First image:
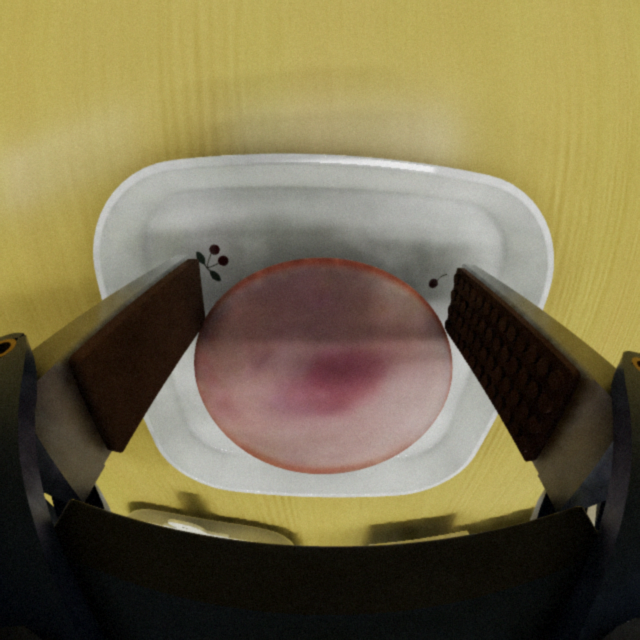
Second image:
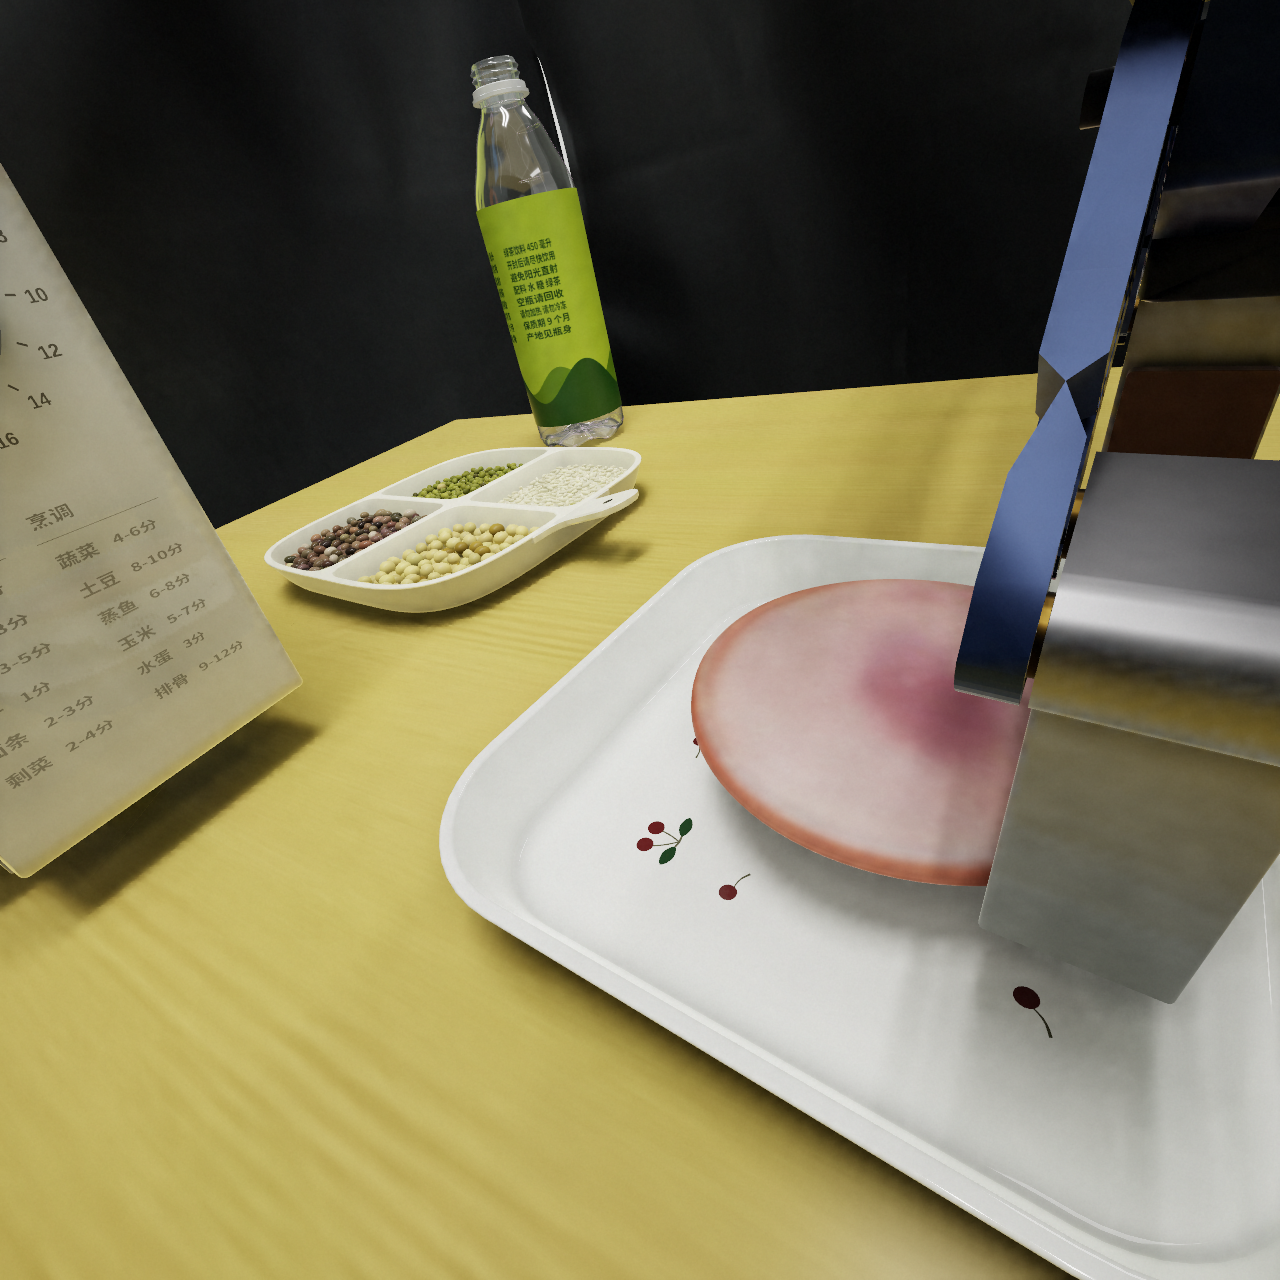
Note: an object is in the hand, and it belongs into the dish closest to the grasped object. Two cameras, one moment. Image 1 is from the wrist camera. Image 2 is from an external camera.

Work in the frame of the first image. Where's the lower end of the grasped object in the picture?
(322, 385)

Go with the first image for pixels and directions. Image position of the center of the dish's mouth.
(321, 392)

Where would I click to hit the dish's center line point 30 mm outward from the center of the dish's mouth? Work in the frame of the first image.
(320, 463)

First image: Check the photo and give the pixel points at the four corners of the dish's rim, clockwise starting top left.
(85, 183), (566, 204), (451, 488), (178, 481)

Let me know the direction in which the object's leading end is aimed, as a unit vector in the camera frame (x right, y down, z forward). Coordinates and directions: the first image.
[0.01, -0.43, 0.90]

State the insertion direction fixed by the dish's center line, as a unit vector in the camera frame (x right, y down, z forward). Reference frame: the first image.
[0.00, -0.50, 0.87]

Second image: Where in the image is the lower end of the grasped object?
(907, 700)

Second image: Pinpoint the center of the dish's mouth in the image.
(878, 705)

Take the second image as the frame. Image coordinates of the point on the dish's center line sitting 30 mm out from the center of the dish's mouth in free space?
(876, 578)

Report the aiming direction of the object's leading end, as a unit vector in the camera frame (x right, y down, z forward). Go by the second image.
[0.13, 0.82, 0.56]

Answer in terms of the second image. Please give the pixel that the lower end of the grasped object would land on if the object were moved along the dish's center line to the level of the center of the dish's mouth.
(907, 713)

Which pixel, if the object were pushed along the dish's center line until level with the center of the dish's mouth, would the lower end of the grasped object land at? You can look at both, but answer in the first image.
(322, 379)

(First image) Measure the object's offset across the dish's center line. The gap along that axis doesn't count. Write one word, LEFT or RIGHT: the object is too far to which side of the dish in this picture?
RIGHT

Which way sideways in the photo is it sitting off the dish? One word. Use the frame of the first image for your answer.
right

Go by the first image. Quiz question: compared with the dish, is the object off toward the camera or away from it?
Toward it

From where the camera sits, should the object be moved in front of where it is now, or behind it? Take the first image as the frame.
behind

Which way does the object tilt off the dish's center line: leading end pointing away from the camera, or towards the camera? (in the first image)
away

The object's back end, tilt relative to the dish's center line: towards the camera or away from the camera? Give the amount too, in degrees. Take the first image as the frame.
5° towards
